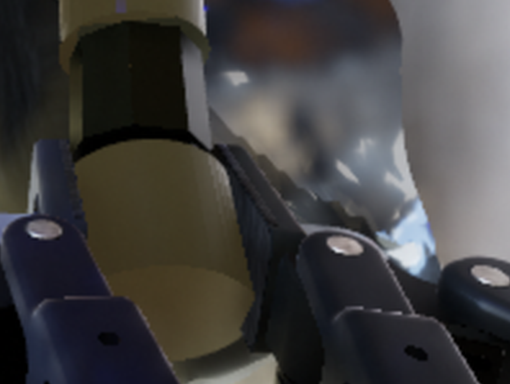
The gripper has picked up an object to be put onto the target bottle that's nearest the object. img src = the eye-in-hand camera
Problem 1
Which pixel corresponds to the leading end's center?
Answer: (142, 191)
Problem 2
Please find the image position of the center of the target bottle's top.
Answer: (140, 157)
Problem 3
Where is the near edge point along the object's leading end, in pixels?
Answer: (138, 137)
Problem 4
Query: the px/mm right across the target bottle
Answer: 5.4
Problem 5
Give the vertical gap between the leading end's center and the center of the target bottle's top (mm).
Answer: 5.2
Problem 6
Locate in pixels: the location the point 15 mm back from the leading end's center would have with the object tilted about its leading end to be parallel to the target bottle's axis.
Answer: (147, 270)
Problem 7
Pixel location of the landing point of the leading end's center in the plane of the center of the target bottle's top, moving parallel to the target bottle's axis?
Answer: (141, 166)
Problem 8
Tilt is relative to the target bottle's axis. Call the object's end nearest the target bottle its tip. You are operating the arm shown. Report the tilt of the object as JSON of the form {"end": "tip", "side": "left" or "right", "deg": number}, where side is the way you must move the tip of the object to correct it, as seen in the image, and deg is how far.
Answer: {"end": "tip", "side": "right", "deg": 3.3}
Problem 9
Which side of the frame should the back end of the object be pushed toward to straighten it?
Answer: Left
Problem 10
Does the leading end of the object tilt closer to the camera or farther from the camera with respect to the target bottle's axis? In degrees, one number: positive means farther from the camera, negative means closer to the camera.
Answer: +12.8
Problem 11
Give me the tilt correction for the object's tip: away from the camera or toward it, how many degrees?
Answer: Toward the camera, 12.8°
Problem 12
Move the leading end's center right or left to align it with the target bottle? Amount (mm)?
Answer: 0.1 mm left
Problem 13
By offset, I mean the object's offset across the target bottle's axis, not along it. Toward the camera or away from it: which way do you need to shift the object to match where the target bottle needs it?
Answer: Toward
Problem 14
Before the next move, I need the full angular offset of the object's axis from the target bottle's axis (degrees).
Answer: 13.2
